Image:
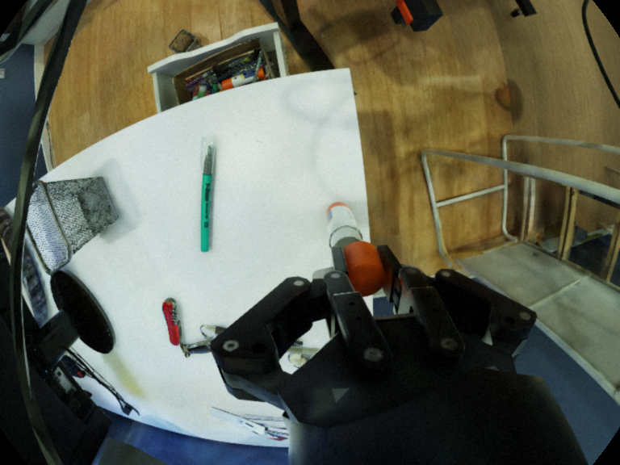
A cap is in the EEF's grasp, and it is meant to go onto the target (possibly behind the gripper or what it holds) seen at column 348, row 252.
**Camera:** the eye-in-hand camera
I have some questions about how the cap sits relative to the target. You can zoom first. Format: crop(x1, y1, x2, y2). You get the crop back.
crop(310, 210, 410, 310)
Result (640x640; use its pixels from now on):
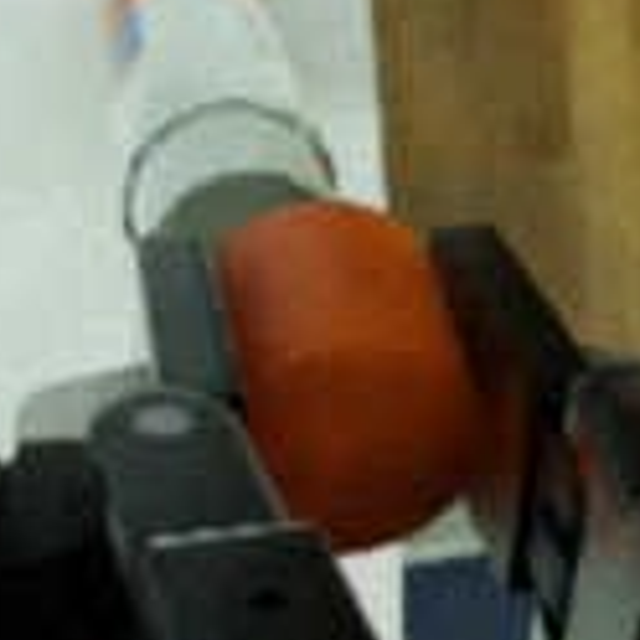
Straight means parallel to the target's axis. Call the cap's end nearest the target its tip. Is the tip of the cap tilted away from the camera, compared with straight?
No
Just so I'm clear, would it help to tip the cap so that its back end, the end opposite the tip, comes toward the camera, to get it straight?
Yes
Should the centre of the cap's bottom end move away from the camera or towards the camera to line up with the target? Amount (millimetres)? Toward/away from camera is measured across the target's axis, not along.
Towards, 2 mm
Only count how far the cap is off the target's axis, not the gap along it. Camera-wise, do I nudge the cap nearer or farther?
nearer
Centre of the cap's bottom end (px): (310, 308)
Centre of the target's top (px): (248, 270)
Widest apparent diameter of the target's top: 214 px
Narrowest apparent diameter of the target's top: 189 px
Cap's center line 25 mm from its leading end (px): (348, 456)
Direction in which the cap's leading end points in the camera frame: [0.01, -0.47, 0.88]
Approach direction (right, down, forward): [0.03, -0.35, 0.94]
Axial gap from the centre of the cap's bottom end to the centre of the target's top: 9 mm
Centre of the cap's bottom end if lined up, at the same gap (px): (257, 305)
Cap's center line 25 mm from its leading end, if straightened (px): (348, 426)
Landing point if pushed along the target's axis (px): (299, 273)
